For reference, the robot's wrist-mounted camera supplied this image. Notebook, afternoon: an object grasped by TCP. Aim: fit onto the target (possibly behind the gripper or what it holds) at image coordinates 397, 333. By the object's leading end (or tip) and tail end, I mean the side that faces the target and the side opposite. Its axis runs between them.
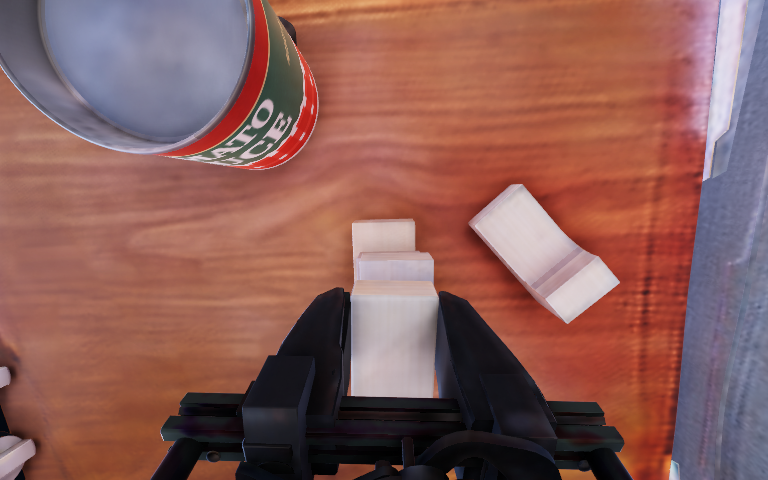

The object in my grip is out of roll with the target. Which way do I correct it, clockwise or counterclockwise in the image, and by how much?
Counterclockwise, by 2°.

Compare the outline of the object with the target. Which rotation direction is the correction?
Counterclockwise

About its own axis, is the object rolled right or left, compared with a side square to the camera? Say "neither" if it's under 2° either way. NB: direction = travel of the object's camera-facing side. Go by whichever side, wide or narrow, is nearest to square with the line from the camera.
right

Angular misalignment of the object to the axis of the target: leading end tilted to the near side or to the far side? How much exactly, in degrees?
near side, 4°

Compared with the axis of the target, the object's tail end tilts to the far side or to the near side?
far side

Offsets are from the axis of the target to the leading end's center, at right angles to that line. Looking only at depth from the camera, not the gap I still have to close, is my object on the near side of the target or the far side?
It's on the far side.
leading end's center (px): (392, 351)
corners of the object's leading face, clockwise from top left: (354, 279), (433, 280), (425, 415), (355, 414)
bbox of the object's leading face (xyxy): [354, 279, 433, 415]
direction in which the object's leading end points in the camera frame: [0.01, -0.23, 0.97]
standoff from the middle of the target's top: 2 mm
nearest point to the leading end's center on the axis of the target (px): (397, 335)
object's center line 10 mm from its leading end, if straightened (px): (392, 365)
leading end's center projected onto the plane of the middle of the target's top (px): (392, 348)
